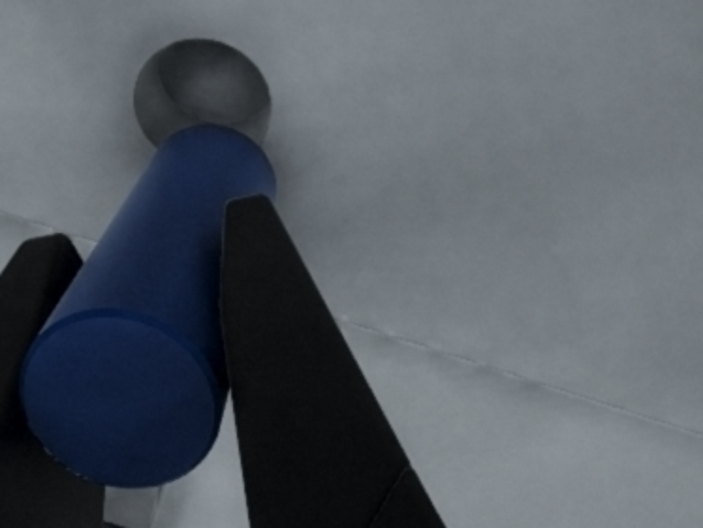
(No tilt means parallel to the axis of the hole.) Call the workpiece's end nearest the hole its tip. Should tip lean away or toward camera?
toward

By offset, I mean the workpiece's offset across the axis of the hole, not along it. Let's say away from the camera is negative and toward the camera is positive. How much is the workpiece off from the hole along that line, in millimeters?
-8.3 mm

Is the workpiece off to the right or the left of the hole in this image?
The right
